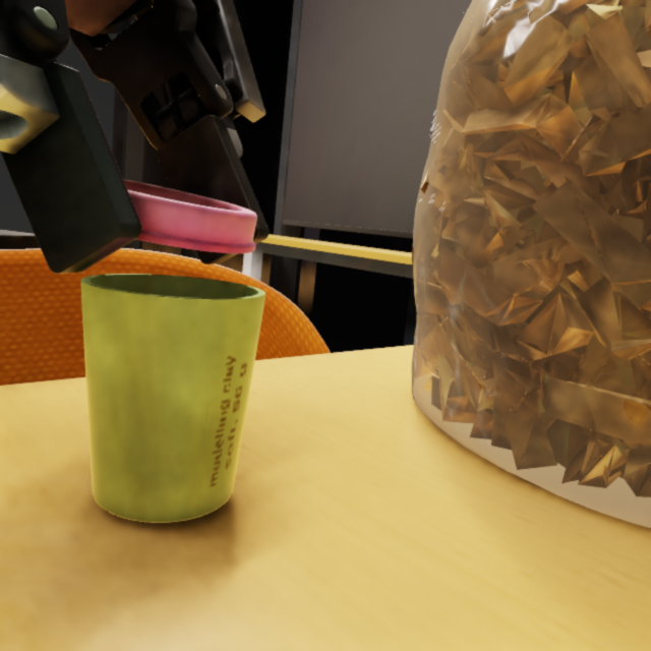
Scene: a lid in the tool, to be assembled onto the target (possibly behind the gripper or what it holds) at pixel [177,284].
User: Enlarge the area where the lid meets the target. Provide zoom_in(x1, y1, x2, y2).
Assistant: zoom_in(0, 20, 350, 370)
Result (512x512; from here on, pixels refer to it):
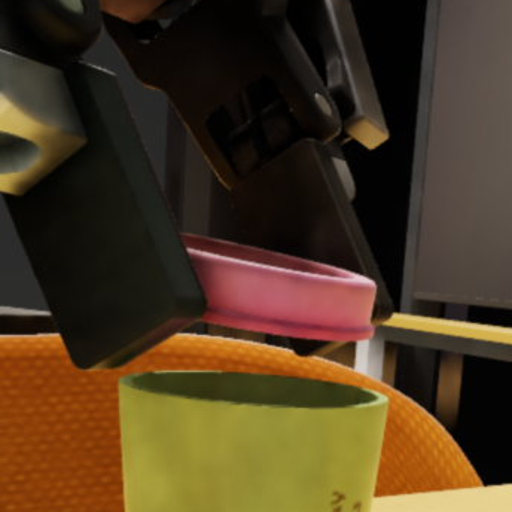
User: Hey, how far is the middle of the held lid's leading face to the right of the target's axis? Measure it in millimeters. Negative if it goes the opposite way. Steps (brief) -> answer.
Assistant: Leading end at [233, 306], target at [259, 387]
Gap along the axis ≈ 13.1 mm
Pushed straight on, it lands at [229, 381]
Its miss has a component of 30.2 px to the left
Scale that way ≈ 5.96 px/mm
Offset = 30.2 / 5.96 = 5.1 mm
Answer: -5.1
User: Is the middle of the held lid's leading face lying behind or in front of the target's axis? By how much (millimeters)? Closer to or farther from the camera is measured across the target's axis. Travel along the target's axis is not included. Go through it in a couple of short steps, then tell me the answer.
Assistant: Leading end at [233, 306], target at [259, 387]
Gap along the axis ≈ 13.1 mm
Pushed straight on, it lands at [229, 381]
Its miss has a component of 3.0 px away from the viewer
Scale that way ≈ 0.68 px/mm
Offset = 3.0 / 0.68 = 4.4 mm
Answer: 4.4 mm behind
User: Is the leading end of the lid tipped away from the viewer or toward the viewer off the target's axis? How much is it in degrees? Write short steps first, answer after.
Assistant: If it were straight, the lid would be seen about 88° from end-on
It's seen about 83° from end-on
Its tail end leans 88 - 83 = 5° toward the viewer, so its leading end points away from the viewer
Answer: 5 degrees away
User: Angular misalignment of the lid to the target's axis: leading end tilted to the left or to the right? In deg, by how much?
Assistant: 6 degrees left
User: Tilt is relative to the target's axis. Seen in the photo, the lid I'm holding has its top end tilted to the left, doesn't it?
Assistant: No
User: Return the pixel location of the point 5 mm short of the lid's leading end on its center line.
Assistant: [237, 278]
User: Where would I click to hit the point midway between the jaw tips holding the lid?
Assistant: [267, 352]
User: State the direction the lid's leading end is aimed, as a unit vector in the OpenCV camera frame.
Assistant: [-0.22, 0.95, 0.22]
